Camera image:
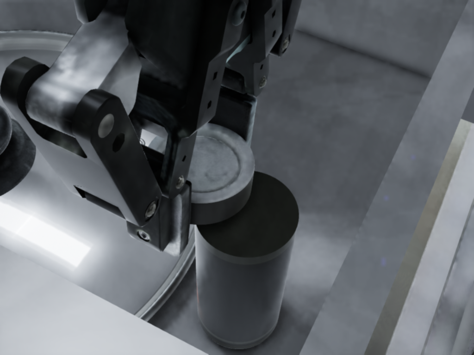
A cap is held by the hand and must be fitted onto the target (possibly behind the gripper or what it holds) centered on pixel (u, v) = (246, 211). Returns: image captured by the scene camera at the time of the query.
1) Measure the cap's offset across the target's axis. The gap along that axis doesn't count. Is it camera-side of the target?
No.
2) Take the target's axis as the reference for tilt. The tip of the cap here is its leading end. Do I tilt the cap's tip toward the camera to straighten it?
No.
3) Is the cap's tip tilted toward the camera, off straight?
Yes.
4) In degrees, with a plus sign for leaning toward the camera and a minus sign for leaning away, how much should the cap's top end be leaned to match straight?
+5.2°
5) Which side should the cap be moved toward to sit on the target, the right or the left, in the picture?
right
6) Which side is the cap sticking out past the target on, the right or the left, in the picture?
left
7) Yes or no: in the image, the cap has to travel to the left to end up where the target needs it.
No
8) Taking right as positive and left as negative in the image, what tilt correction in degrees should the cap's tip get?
2.6°
